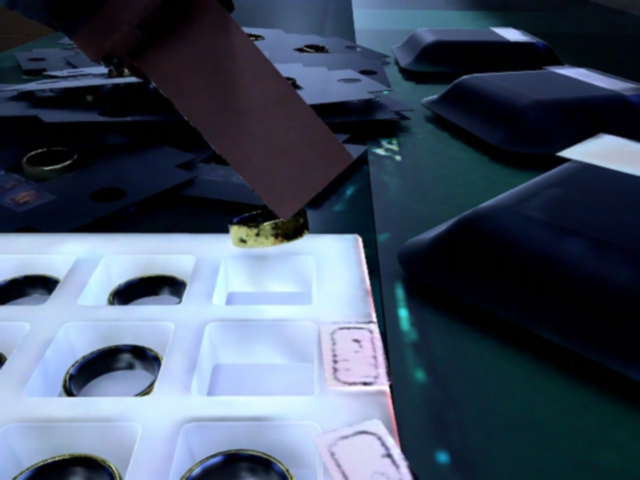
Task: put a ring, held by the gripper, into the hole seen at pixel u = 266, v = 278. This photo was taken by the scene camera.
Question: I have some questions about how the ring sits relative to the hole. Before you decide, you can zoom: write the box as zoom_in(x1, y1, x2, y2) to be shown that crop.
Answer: zoom_in(160, 170, 360, 370)
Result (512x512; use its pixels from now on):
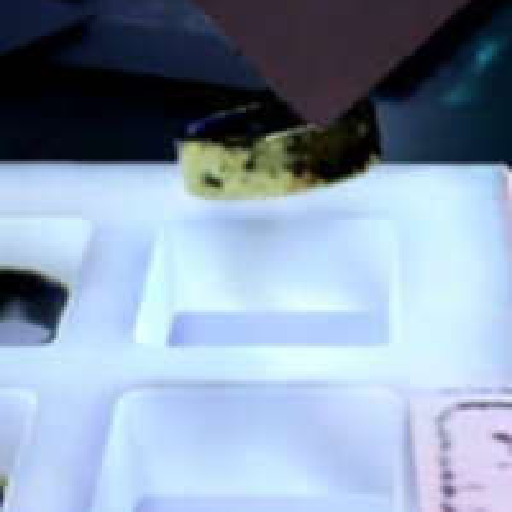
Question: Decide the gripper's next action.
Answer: Swing the ring's top 8° right and 15° toward the camera, pivoting on its lower end. Move the ring 2 mm left and 14 mm toward the camera. Then guide it straight in.
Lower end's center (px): (284, 176)
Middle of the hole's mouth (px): (273, 278)
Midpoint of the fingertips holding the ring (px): (399, 40)
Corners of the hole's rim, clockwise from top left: (163, 220), (394, 220), (398, 344), (133, 345)
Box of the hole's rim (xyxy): [133, 220, 398, 345]
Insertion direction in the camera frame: [-0.01, 0.89, 0.45]
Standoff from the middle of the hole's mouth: 6 mm
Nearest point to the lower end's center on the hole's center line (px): (272, 231)
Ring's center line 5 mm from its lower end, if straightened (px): (283, 137)
